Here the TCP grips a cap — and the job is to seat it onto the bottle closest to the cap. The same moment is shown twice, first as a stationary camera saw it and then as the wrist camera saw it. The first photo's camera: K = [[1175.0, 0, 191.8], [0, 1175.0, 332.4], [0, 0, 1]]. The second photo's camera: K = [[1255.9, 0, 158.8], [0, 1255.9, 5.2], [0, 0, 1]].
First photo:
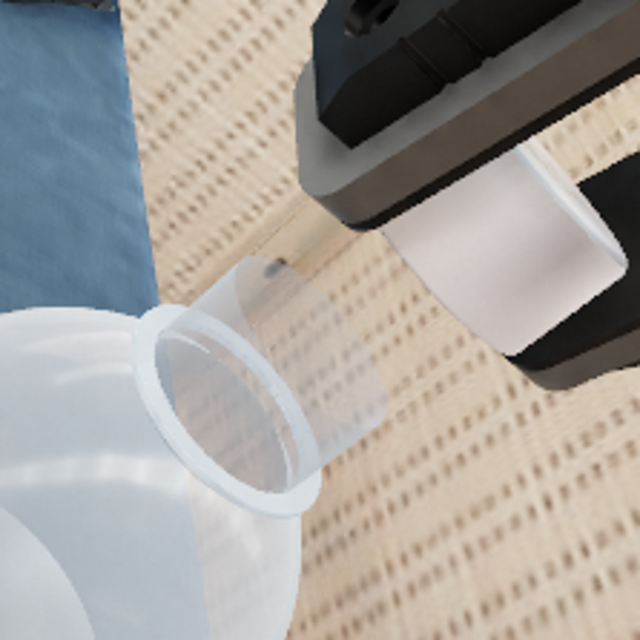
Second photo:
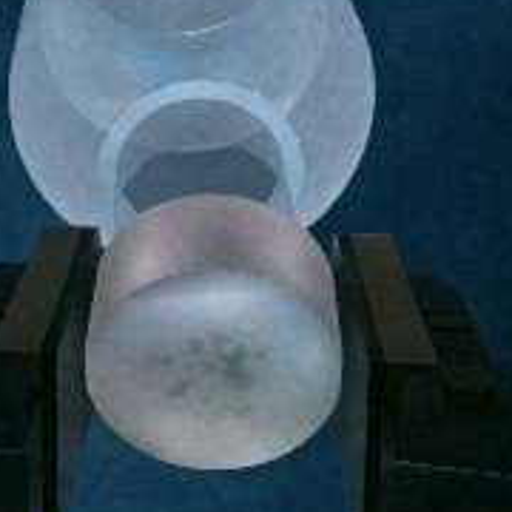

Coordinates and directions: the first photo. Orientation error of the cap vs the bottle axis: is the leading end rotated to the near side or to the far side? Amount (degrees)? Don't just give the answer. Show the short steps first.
Leading end at (428,246)
10 mm back along its center line: (501,187)
If it were straight, that would be at (499,187)
The difference has a component of 1.9 px to the far side
At about 2.02 px/mm, that's 1.9 / 2.02 = 0.9 mm
Its back end leans asin(0.9 / 10) = 5° that way, so its leading end points to the near side
=> Near side, 5°

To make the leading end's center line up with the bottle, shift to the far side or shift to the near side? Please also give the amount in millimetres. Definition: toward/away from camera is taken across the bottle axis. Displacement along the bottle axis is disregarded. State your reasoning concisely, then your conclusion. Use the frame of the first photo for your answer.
The first photo: leading end at (428,246), bottle at (233,404)
The second photo: leading end at (214,293), bottle at (199,174)
Let g be the gap along the axis, d the offset away from the first photo's camera, and s the offset downward in the first photo
s ≈ 0.2 mm
In the first photo it looks 27.5 mm out along the axis: 0.88 g + 0.47 d = 27.5
In the second photo it looks 0.3 mm across the axis (right is positive): -0.72 d - 0.69 s = 0.3
Solving: g = 31.6 mm, d = -0.6 mm
=> Far side, 0.6 mm
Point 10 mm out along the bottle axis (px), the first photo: (290,357)
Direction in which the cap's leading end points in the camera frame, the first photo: [-0.70, 0.60, 0.38]
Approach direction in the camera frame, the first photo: [-0.66, 0.59, 0.46]
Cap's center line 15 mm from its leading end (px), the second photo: (213,376)
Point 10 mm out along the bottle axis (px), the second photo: (202,209)
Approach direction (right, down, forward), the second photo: [-0.02, -0.36, 0.93]
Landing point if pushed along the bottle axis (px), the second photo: (201,171)
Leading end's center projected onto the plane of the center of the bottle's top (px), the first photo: (232,407)

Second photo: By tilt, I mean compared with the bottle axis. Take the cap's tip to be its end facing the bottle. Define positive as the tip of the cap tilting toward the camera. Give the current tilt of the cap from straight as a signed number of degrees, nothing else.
3

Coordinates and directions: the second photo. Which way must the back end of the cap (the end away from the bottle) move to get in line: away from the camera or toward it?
Toward it
